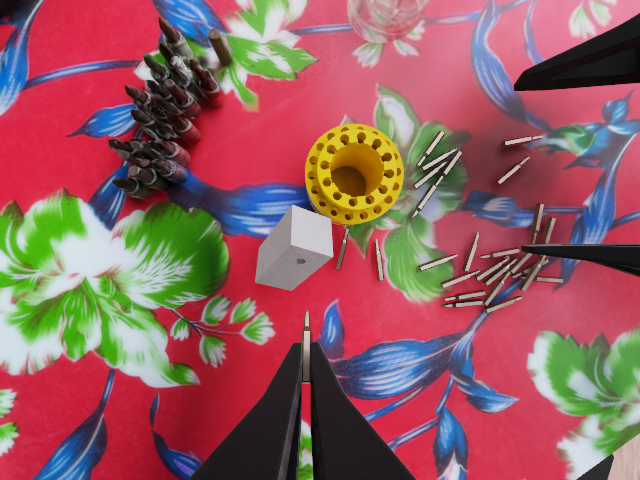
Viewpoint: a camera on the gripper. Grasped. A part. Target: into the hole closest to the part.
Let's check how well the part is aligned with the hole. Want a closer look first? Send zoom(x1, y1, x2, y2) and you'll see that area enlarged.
zoom(230, 210, 410, 390)
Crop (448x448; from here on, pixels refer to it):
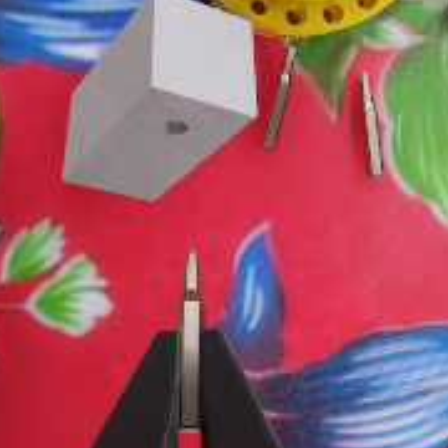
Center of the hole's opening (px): (173, 127)
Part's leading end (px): (192, 249)
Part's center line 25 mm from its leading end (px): (190, 415)
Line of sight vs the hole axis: 60°
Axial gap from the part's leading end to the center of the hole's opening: 23.2 mm
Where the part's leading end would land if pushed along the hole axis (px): (192, 128)
